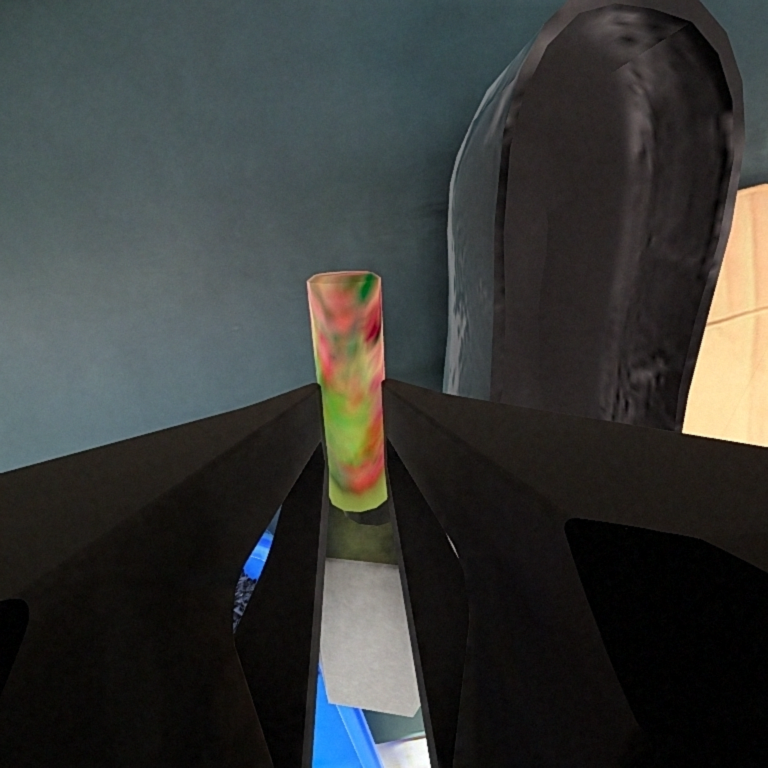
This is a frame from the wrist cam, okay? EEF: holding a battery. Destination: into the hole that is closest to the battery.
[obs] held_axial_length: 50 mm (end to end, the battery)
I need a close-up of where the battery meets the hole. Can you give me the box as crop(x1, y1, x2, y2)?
crop(160, 230, 530, 600)
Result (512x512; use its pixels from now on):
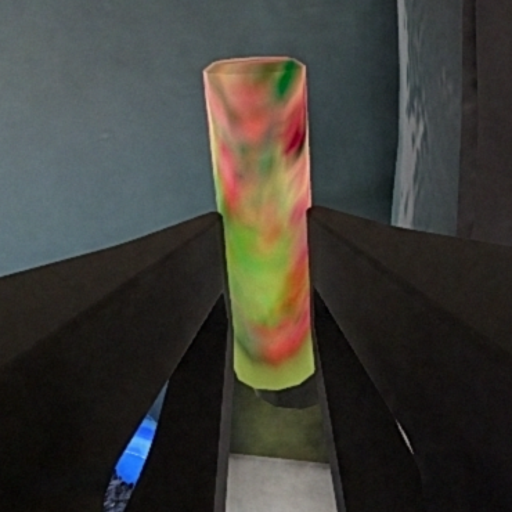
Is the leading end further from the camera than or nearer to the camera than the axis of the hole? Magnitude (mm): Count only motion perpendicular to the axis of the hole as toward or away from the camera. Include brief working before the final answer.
Leading end at (276, 368), hole at (297, 375)
Gap along the axis ≈ 3.3 mm
Pushed straight in, it lands at (277, 383)
Its miss has a component of 6.9 px nearer to the camera
Scale that way ≈ 3.89 px/mm
Offset = 6.9 / 3.89 = 1.8 mm
=> Nearer, 1.8 mm
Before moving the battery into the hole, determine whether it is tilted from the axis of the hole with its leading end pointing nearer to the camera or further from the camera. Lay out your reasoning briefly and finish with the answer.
Leading end at (276, 368)
50 mm back along its center line: (254, 60)
If it were straight, that would be at (253, 62)
The difference has a component of 2.6 px further from the camera
At about 1.05 px/mm, that's 2.6 / 1.05 = 2.5 mm
Its back end leans asin(2.5 / 50) = 3° that way, so its leading end points nearer to the camera
=> Nearer
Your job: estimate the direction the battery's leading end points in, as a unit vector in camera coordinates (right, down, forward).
[0.04, 0.94, 0.35]
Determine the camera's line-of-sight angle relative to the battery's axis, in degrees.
54°
